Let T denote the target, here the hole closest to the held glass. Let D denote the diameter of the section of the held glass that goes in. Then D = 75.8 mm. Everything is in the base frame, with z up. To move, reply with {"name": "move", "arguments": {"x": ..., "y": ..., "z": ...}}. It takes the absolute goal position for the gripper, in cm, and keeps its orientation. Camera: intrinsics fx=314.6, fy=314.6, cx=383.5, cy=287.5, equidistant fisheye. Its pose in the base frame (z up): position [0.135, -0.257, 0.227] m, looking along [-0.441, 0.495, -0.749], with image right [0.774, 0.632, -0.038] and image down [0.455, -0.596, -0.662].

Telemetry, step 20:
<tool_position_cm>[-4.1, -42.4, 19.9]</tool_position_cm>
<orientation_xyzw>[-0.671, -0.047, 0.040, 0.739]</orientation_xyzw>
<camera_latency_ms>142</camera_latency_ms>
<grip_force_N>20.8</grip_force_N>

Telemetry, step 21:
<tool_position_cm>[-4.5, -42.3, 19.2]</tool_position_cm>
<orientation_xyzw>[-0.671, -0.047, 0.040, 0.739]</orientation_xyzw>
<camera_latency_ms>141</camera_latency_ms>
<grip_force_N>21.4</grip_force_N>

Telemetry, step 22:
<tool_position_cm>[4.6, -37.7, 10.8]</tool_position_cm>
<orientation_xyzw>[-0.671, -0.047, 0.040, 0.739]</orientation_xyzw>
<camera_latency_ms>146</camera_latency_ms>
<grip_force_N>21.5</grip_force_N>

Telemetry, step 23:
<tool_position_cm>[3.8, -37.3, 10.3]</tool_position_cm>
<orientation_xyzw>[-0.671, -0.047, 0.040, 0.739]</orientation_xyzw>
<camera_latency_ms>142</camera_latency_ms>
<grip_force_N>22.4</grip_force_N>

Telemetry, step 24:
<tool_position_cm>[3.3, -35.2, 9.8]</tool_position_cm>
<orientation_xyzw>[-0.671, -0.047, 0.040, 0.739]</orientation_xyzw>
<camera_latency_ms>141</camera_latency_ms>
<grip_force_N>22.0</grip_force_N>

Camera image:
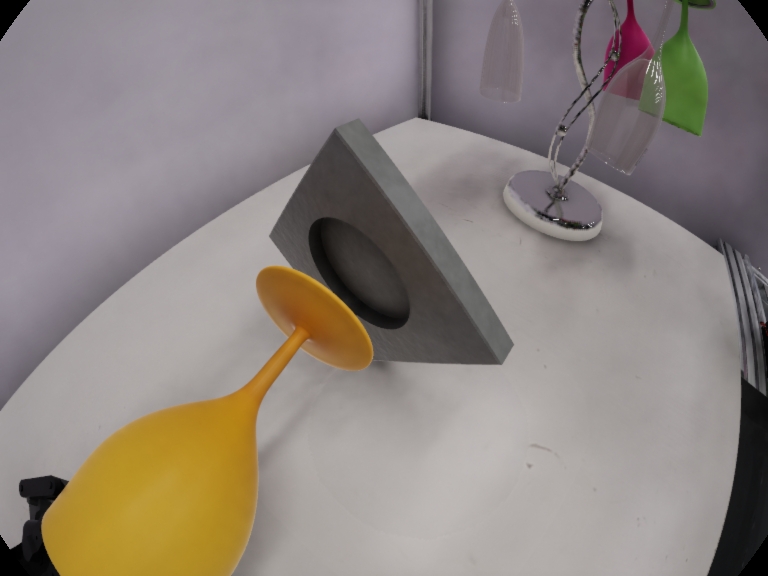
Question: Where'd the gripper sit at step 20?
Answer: [-4.1, -42.4, 19.9]
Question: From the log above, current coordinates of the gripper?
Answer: [3.3, -35.2, 9.8]
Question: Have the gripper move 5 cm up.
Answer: {"name": "move", "arguments": {"x": 3.3, "y": -35.2, "z": 14.8}}
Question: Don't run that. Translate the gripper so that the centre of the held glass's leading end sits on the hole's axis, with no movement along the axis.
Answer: {"name": "move", "arguments": {"x": 3.4, "y": -35.2, "z": 10.4}}
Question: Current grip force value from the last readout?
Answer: 22.0 N
